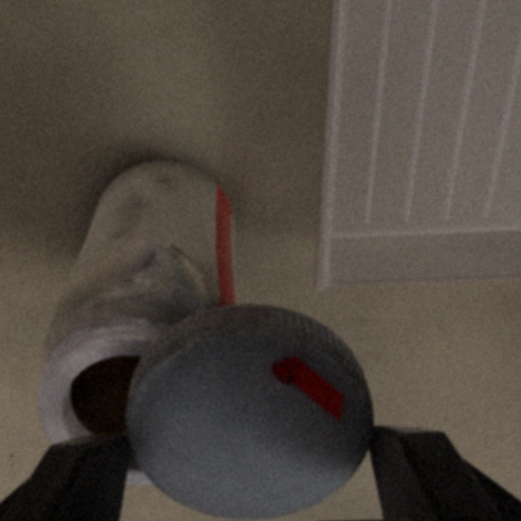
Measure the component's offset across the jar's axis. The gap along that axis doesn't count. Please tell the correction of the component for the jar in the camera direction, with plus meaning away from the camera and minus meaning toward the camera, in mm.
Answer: +8.1 mm

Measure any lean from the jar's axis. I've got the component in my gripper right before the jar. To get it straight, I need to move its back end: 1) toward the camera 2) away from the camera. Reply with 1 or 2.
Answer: 2

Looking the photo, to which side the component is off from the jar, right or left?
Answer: Right
